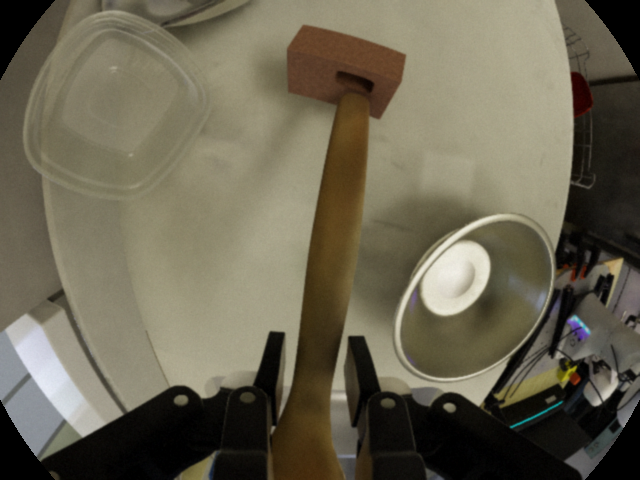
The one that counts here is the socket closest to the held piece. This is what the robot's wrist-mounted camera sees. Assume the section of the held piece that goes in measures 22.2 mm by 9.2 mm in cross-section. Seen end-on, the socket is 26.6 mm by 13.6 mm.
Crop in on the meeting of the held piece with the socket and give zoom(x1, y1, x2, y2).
zoom(270, 60, 430, 220)
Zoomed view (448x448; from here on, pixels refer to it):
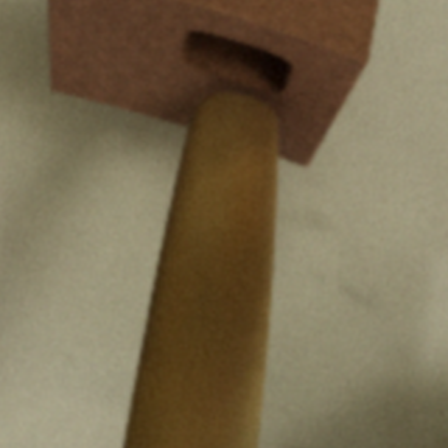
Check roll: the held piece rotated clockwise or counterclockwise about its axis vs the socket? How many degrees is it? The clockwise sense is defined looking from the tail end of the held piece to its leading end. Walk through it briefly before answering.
Across its leading end, its midline runs from [207, 102] to [265, 111]
Matched to the socket, that would run from [207, 99] to [265, 113]
So it's rolled about 8° counterclockwise
So: 8° counterclockwise
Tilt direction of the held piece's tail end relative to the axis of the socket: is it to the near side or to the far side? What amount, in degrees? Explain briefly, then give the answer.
Leading end at [236, 106]
50 mm back along its center line: [216, 259]
If it were straight, that would be at [183, 270]
The difference has a component of 16.5 px to the near side
At about 2.15 px/mm, that's 16.5 / 2.15 = 7.7 mm
Its tail end leans asin(7.7 / 50) = 9° that way, so its leading end points to the far side
So: 9° to the near side
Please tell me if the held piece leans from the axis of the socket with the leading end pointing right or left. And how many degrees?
7° left
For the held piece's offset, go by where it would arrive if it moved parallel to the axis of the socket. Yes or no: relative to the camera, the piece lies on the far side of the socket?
Yes
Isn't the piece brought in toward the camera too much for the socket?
No
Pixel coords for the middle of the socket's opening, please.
[235, 61]
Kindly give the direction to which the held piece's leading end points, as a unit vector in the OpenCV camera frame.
[0.16, -0.95, 0.27]
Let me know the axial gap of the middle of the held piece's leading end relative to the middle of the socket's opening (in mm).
3.6
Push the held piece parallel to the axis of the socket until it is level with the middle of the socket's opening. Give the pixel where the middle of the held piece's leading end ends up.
[239, 97]
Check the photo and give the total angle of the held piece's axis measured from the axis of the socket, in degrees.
11
